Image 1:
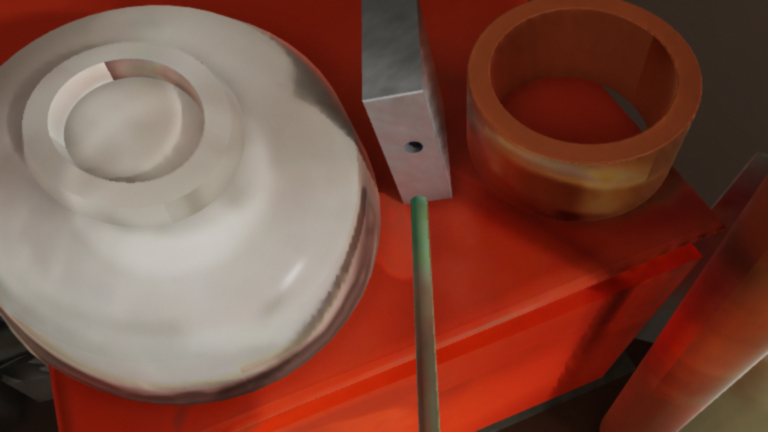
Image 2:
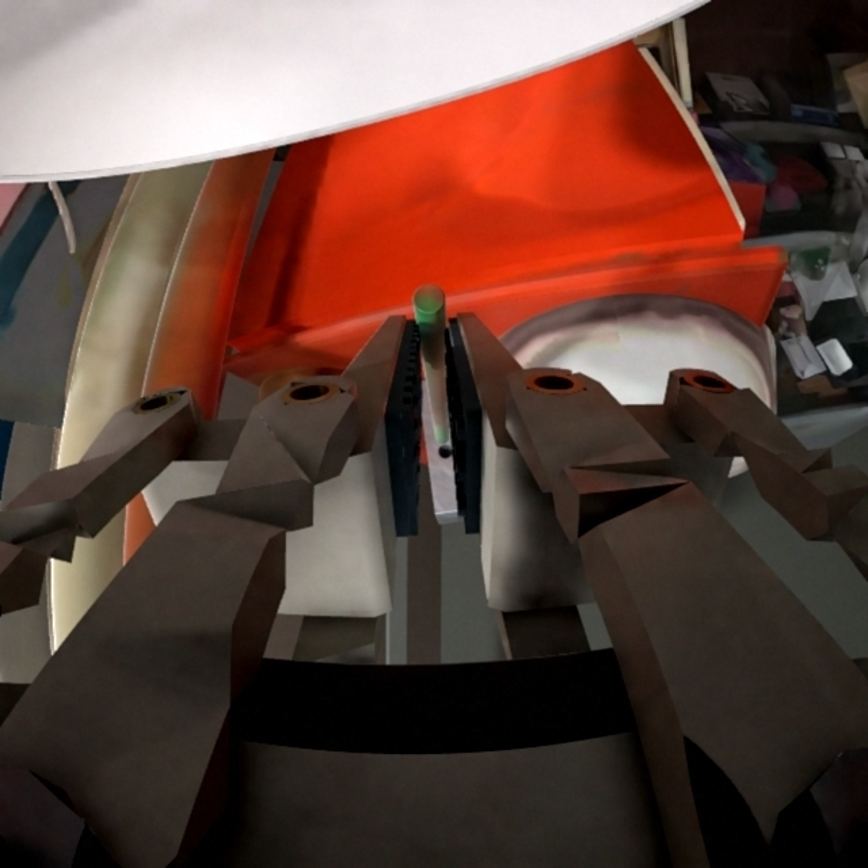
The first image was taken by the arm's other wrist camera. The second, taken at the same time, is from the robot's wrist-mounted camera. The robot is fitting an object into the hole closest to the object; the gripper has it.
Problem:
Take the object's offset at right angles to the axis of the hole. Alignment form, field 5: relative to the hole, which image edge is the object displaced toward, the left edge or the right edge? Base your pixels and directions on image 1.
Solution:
Right edge
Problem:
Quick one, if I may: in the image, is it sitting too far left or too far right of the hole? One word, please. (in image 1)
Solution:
right
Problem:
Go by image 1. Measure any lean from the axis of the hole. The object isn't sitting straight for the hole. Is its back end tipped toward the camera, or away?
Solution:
Toward
